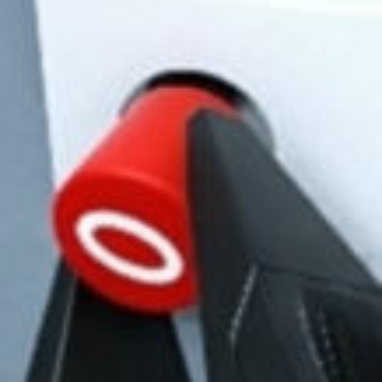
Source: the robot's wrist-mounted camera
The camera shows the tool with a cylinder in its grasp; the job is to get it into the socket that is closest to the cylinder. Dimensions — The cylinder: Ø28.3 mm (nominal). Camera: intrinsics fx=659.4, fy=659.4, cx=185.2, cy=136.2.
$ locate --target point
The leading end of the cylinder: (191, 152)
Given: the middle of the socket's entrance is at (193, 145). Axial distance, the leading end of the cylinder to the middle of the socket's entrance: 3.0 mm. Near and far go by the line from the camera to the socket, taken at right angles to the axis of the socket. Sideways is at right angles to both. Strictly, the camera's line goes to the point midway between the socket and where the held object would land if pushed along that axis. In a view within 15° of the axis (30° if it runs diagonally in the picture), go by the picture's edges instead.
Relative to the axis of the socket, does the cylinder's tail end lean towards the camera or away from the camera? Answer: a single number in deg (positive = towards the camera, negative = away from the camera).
-4

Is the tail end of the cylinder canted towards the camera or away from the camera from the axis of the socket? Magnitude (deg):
away, 4°

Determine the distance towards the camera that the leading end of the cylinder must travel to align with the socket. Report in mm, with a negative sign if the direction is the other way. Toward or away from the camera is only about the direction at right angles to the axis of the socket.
-0.4
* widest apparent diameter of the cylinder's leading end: 150 px
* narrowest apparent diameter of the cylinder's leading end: 118 px
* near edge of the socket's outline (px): (231, 81)
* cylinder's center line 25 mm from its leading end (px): (137, 233)
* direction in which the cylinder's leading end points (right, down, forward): [0.35, -0.50, 0.79]
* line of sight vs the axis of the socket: 34°
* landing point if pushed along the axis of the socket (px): (195, 144)
